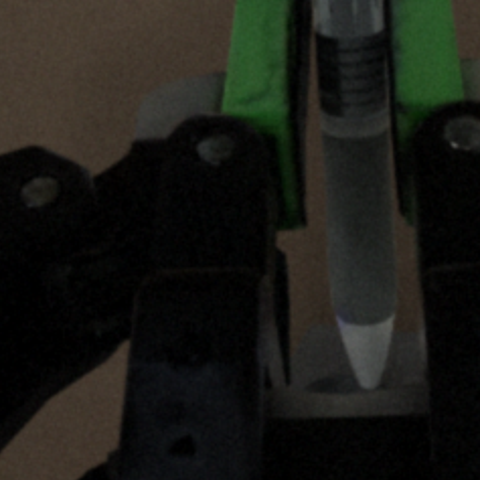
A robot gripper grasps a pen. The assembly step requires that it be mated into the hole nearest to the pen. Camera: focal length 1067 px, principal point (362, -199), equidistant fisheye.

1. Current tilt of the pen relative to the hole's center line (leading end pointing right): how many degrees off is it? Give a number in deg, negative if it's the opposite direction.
0
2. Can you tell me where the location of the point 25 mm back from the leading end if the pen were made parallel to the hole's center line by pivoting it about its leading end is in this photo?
(361, 262)
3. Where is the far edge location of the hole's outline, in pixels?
(341, 374)
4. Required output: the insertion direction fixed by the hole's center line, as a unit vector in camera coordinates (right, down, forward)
[0.05, 0.99, 0.10]
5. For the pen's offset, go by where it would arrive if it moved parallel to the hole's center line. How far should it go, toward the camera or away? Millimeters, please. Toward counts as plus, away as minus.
+4.2 mm
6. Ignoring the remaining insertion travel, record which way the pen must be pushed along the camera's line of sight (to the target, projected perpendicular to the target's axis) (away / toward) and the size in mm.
Toward, 4.2 mm
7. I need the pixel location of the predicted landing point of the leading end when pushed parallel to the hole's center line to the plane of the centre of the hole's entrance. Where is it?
(369, 385)
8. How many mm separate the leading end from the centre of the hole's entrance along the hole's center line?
0.4 mm
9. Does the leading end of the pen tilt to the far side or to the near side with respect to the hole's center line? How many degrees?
1 deg to the far side
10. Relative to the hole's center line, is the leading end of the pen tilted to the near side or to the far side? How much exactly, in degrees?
1 deg to the far side
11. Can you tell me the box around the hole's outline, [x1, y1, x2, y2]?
[294, 374, 390, 430]
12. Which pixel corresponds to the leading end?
(369, 383)
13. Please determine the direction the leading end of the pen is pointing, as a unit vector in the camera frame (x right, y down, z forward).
[0.05, 0.99, 0.12]
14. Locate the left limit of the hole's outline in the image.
(294, 404)
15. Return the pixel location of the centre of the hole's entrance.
(342, 401)
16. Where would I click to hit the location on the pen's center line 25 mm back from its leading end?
(362, 264)
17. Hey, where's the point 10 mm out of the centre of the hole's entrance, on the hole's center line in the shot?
(338, 355)
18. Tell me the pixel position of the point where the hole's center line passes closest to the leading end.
(342, 399)
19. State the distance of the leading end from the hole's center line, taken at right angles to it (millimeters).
6.3
